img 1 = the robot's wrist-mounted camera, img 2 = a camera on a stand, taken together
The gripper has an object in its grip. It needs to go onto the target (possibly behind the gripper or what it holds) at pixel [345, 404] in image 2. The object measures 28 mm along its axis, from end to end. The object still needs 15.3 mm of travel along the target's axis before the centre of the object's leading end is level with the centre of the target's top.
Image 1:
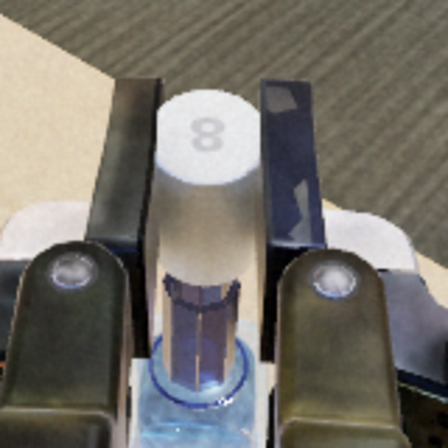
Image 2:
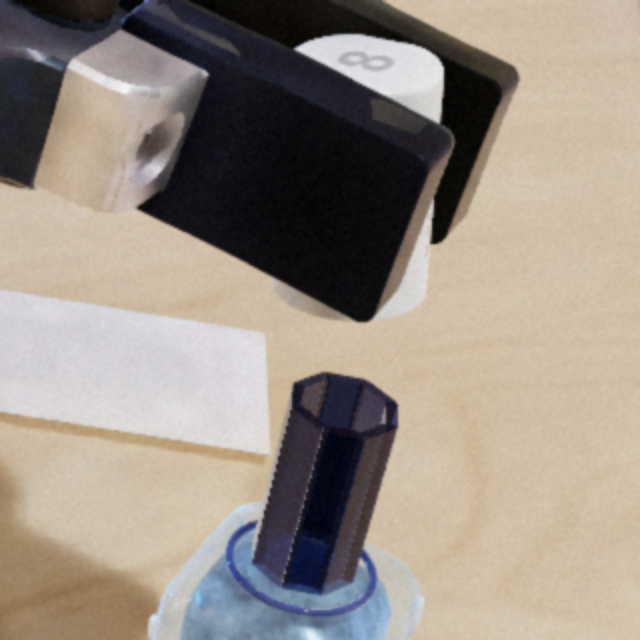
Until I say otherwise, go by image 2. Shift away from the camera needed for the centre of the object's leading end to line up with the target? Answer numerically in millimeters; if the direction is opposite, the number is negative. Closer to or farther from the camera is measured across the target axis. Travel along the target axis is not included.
0
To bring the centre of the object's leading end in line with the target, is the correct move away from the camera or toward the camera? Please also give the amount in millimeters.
0 mm
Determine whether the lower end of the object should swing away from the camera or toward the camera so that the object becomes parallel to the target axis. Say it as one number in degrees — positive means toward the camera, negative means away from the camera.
-3
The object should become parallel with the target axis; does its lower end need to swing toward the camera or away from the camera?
Away
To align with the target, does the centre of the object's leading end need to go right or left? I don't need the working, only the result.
Right
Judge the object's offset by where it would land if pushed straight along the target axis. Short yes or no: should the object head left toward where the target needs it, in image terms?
No
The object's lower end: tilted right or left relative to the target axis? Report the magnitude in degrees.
9° right
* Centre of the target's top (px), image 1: [201, 281]
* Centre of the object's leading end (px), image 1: [205, 237]
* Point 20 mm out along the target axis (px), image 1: [204, 202]
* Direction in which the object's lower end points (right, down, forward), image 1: [0.02, 0.64, 0.77]
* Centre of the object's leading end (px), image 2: [348, 287]
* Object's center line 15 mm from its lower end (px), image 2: [357, 166]
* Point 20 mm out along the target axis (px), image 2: [384, 261]
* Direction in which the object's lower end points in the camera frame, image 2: [-0.04, 0.85, 0.52]
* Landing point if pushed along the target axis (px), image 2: [319, 396]
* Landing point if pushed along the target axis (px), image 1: [203, 296]
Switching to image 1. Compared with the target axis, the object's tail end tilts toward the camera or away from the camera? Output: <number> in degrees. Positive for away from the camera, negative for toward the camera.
-10
